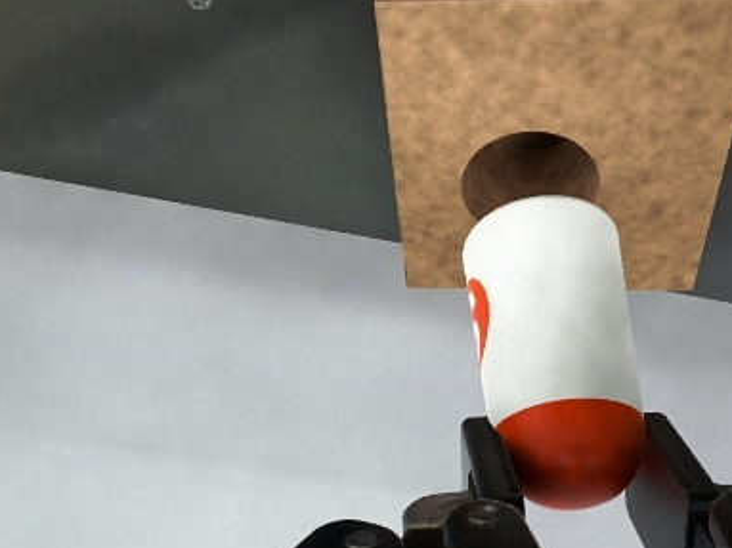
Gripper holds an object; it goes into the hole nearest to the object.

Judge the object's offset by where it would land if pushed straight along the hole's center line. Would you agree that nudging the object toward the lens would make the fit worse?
Yes

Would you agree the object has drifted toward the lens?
Yes

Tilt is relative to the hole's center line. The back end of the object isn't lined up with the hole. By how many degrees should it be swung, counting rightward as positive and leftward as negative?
-6°

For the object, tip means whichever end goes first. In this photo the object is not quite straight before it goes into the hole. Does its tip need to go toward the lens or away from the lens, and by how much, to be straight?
Away from the lens, 9°

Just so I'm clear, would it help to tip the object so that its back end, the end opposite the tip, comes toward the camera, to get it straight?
Yes

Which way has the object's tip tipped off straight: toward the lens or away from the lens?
Toward the lens, by 9°.

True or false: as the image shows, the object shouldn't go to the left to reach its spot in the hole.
False

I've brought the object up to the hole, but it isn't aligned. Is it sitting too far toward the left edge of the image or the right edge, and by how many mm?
The right edge, 1.8 mm

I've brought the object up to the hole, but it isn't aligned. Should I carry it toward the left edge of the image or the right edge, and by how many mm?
The left edge, 1.8 mm
